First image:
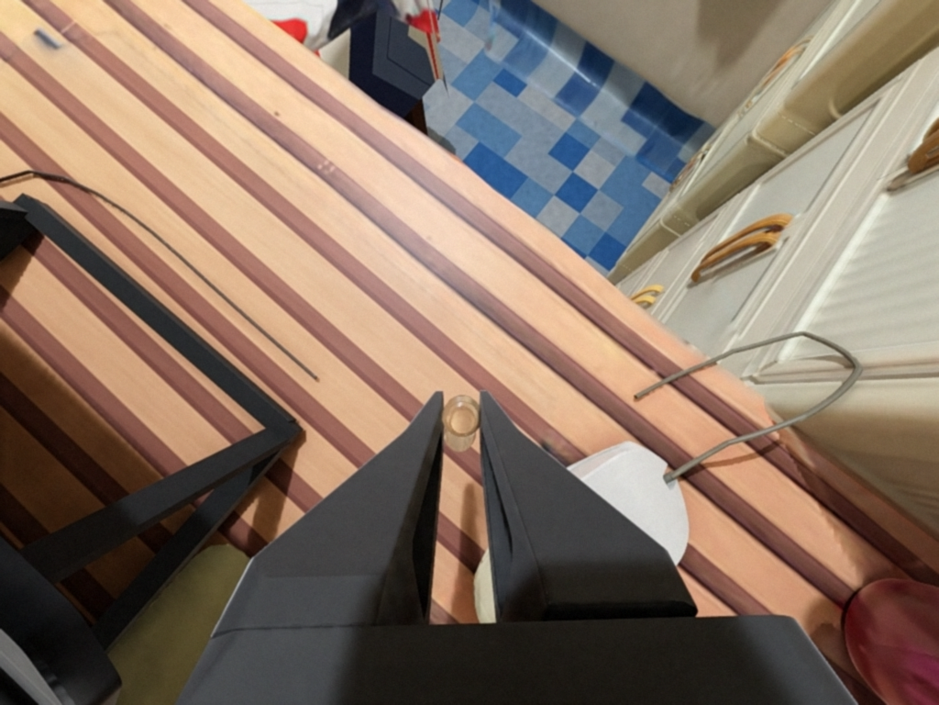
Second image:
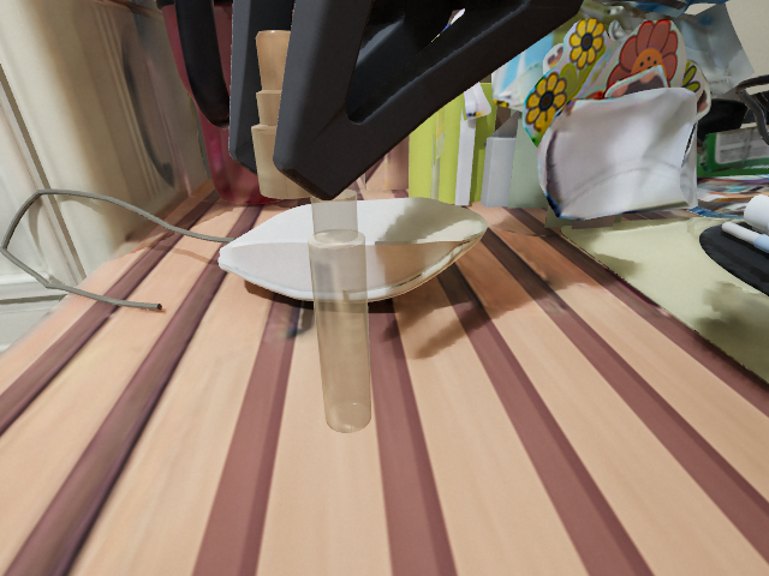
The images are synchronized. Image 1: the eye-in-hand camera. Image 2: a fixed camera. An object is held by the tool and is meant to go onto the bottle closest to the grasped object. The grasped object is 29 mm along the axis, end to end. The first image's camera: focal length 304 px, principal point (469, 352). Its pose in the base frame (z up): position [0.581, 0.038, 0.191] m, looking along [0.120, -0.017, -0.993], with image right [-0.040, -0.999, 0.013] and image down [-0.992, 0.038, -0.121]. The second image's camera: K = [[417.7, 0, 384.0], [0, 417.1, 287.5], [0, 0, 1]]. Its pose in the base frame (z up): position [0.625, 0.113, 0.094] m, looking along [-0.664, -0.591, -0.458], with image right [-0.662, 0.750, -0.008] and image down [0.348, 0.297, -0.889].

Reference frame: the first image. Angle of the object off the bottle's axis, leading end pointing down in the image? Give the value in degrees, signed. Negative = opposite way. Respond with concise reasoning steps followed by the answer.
Leading end at (462, 412)
20 mm back along its center line: (462, 418)
If it were straight, that would be at (461, 417)
The difference has a component of 0.8 px down in the image
At about 3.16 px/mm, that's 0.8 / 3.16 = 0.3 mm
Its rear end leans asin(0.3 / 20) = 1° that way, so its leading end points up in the image
=> -1
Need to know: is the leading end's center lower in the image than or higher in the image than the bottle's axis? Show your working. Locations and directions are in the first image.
Leading end at (462, 412), bottle at (459, 437)
Gap along the axis ≈ 2.3 mm
Pushed straight on, it lands at (462, 412)
Its miss has a component of 25.5 px up in the image
Scale that way ≈ 2.6 px/mm
Offset = 25.5 / 2.6 = 9.8 mm
=> Higher
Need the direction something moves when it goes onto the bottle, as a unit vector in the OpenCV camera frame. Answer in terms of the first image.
[-0.01, 0.12, 0.99]
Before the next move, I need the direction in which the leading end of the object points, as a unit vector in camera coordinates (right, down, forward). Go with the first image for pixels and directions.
[-0.03, 0.11, 0.99]
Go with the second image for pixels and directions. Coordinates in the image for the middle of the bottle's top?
(333, 193)
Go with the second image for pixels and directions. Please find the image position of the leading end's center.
(294, 190)
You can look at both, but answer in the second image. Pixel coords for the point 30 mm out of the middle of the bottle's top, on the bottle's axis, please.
(323, 42)
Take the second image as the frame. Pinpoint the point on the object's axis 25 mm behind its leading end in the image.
(280, 57)
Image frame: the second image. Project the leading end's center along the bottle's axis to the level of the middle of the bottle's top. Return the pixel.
(295, 201)
